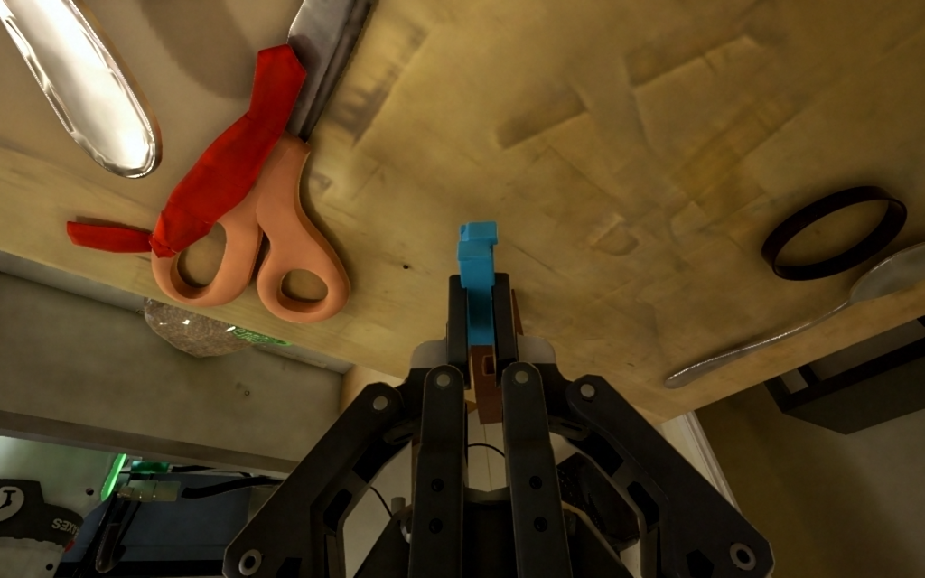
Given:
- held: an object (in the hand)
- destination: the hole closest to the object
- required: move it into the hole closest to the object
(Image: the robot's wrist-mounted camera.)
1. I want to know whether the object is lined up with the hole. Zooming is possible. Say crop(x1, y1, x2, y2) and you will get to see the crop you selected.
crop(420, 250, 590, 420)
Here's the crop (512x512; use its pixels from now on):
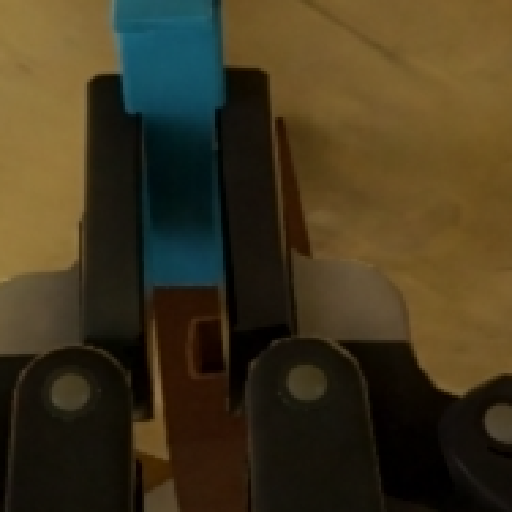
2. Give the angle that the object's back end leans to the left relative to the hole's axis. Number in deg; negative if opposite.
-2
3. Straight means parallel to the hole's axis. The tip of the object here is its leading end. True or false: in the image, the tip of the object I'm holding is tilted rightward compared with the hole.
False
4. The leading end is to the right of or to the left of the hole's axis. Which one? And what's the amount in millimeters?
left, 5 mm
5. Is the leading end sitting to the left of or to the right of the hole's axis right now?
left
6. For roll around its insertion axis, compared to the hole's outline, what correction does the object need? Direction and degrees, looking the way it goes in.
Counterclockwise 6°
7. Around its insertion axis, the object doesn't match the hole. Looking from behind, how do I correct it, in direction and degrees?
Counter-clockwise by 6°
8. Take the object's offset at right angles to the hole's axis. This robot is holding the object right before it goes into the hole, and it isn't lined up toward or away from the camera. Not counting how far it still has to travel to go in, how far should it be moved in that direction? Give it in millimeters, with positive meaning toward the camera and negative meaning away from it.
-3 mm
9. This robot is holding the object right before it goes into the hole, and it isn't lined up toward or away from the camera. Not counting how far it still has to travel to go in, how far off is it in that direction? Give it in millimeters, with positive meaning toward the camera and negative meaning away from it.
+3 mm
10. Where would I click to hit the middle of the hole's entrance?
[231, 343]
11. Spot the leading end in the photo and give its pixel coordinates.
[188, 262]
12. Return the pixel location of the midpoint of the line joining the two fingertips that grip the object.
[180, 115]
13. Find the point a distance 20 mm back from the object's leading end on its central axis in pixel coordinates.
[181, 171]
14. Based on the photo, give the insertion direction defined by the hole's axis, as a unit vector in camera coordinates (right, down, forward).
[0.11, 0.65, 0.75]
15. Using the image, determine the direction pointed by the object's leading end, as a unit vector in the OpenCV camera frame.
[0.08, 0.67, 0.74]
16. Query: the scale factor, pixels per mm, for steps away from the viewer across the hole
5.5
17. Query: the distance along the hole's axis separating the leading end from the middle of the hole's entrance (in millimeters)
28 mm
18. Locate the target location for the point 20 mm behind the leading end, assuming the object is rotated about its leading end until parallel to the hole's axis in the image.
[178, 174]
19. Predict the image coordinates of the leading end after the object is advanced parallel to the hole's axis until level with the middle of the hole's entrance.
[201, 361]
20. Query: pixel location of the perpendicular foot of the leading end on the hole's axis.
[222, 243]
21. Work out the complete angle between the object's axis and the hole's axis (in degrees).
2°
